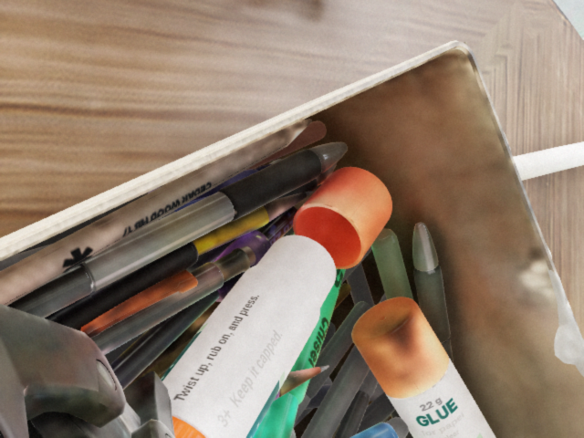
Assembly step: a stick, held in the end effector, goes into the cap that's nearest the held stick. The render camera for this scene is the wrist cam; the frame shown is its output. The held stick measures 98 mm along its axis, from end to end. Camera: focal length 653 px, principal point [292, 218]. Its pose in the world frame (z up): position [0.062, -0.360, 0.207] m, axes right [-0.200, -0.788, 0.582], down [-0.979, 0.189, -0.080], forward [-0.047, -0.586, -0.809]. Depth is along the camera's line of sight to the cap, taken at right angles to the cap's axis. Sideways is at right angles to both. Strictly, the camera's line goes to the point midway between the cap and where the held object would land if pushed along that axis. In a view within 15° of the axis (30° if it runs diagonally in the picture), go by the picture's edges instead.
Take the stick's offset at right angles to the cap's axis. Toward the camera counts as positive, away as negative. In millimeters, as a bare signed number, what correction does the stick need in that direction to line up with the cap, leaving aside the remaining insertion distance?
5.4

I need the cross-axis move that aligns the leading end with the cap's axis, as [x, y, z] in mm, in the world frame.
[2.2, -0.2, 4.9]

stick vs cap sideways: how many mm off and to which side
0.7 mm, left

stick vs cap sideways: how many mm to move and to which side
0.7 mm, right

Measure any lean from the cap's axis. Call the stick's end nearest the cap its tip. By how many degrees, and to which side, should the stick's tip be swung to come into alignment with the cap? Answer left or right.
3 degrees, right

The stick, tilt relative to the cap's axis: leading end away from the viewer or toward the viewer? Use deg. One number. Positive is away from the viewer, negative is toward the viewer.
10

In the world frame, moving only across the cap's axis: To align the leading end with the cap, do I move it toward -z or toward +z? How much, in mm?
4.9 mm +z

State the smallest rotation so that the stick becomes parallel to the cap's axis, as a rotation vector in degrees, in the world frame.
[-9, -5, 2]
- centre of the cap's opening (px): [327, 237]
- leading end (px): [301, 266]
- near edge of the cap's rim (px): [344, 216]
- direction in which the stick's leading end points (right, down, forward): [0.37, -0.47, 0.80]
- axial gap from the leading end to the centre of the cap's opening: 12.2 mm
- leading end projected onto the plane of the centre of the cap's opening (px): [319, 244]
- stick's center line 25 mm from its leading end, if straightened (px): [261, 317]
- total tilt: 11°
